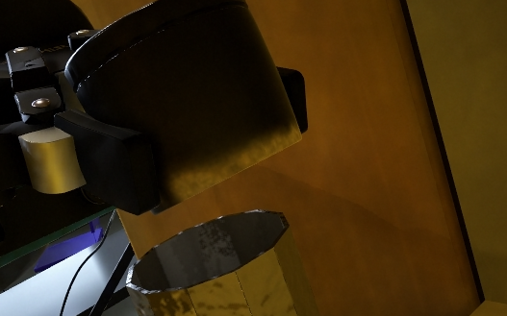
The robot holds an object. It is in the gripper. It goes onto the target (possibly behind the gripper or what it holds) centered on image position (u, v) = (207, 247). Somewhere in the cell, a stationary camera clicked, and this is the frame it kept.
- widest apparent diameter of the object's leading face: 169 px
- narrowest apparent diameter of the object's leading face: 2 px
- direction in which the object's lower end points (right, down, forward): [0.45, 0.89, 0.04]

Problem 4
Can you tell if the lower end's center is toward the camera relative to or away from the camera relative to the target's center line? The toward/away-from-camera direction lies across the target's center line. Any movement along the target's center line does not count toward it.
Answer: away

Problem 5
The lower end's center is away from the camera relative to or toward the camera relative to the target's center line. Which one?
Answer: away
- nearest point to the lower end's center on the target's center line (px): x=190, y=203

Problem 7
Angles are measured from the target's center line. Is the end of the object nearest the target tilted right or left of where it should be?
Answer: right
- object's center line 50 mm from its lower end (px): x=154, y=31
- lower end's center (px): x=229, y=178

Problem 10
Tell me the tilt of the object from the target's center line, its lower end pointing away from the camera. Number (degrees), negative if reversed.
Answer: -13.7

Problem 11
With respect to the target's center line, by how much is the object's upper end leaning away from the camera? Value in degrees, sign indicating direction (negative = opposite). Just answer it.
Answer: 13.7
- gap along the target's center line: 14.1 mm
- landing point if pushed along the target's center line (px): x=244, y=219
